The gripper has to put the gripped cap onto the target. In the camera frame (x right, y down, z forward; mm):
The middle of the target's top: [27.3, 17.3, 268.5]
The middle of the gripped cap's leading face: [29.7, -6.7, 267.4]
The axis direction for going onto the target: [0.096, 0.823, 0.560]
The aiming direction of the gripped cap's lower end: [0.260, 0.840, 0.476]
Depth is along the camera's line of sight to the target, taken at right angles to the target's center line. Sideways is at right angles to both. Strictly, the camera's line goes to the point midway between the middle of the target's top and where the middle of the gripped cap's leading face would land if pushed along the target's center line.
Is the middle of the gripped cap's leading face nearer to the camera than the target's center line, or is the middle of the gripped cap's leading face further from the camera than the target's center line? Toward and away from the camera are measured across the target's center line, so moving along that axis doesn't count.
Further
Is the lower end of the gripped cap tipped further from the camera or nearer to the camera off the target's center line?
Nearer
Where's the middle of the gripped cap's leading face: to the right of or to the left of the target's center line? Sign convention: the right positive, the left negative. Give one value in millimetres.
4
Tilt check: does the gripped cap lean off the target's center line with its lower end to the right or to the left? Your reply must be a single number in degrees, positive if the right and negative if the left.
10
